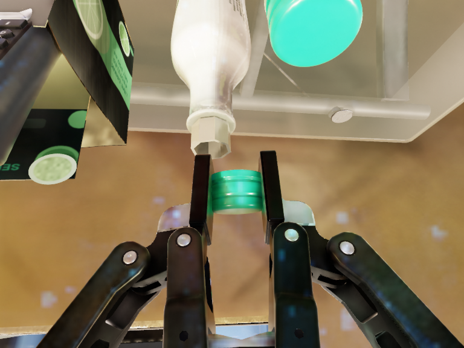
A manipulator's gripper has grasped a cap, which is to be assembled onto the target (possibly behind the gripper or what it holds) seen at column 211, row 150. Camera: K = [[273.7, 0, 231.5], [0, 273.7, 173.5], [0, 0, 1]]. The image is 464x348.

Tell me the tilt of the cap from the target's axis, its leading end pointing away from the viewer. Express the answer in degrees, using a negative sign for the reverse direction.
-10
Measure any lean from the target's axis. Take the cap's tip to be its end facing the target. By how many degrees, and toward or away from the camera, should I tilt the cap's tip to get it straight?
10 degrees, away from the camera.
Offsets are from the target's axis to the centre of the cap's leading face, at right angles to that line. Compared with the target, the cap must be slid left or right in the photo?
Left
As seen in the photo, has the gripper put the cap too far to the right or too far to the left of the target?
It has put it too far to the right.
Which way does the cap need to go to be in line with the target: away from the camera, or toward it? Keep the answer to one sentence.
It needs to go away from the camera.
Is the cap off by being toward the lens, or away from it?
Toward the lens, 2 mm.
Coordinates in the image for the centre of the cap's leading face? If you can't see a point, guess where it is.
x=236, y=176
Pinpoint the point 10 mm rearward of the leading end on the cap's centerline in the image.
x=237, y=197
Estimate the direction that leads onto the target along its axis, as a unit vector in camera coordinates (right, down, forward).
[-0.03, -0.90, 0.43]
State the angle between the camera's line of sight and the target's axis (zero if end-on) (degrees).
60
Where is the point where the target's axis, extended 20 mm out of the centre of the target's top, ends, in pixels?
x=210, y=186
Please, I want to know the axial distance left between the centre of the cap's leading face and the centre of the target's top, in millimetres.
16
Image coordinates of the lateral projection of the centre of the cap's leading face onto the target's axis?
x=210, y=178
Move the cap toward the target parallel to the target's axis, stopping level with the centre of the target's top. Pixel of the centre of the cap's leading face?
x=234, y=147
